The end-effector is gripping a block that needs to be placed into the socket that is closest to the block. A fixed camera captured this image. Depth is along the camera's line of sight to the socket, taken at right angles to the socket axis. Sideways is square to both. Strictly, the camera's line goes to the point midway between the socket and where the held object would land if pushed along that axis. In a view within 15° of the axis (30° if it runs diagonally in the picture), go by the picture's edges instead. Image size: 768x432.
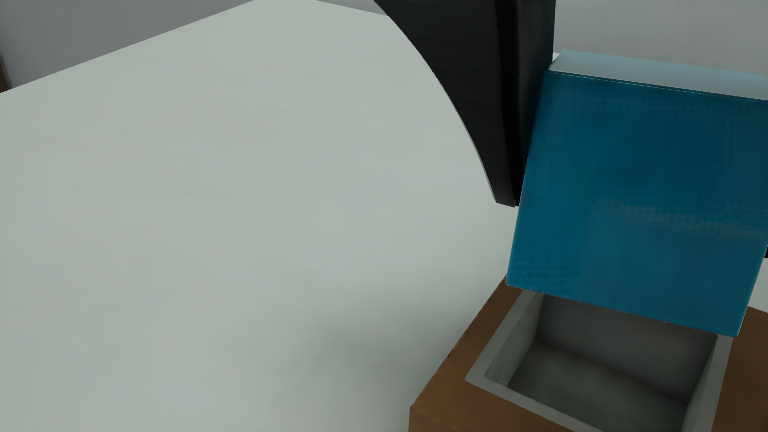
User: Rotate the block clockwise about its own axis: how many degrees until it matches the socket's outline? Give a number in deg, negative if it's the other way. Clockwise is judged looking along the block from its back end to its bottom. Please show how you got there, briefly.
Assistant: Across its bottom, its midline runs from [519, 247] to [721, 290]
Matched to the socket, that would run from [523, 241] to [722, 299]
So it's rolled about 12° counterclockwise
So: 12

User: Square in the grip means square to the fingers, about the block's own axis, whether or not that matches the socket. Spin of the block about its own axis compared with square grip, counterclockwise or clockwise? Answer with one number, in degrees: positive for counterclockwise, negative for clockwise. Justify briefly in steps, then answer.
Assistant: Across its bottom, its midline runs from [519, 247] to [721, 290]
Square in the fingers, that would run from [519, 247] to [721, 291]
So it's rolled about 1° counterclockwise
So: 1

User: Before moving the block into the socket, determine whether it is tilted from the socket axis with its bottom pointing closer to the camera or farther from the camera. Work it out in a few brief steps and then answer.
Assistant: If it were straight, the block would be seen about 54° from end-on
It's seen about 68° from end-on
Its back end leans 68 - 54 = 14° farther from the camera, so its bottom points closer to the camera
So: Closer

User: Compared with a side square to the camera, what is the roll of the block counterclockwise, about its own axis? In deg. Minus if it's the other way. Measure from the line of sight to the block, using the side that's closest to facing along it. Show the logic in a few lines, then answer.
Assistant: Across its bottom, its midline runs from [519, 247] to [721, 290]
Square to the camera, that would run from [520, 245] to [722, 294]
So it's rolled about 5° counterclockwise
So: 5

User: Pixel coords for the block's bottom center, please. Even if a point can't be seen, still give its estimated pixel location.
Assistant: [616, 268]

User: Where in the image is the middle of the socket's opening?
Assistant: [605, 354]

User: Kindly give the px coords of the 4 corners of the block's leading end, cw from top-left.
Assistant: [531, 217], [709, 253], [737, 340], [504, 286]

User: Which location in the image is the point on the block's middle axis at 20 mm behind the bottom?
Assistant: [639, 174]

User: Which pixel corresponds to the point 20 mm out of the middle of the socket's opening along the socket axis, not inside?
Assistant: [626, 285]

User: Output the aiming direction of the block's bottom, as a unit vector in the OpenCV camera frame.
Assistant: [-0.09, 0.93, 0.36]

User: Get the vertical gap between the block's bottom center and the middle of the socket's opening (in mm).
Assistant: 22.8

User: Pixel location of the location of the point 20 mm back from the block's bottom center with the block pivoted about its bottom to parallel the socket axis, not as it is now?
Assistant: [640, 184]

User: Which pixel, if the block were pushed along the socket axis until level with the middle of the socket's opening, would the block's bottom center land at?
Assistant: [593, 347]

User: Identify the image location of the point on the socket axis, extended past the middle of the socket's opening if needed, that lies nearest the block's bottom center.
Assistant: [629, 274]
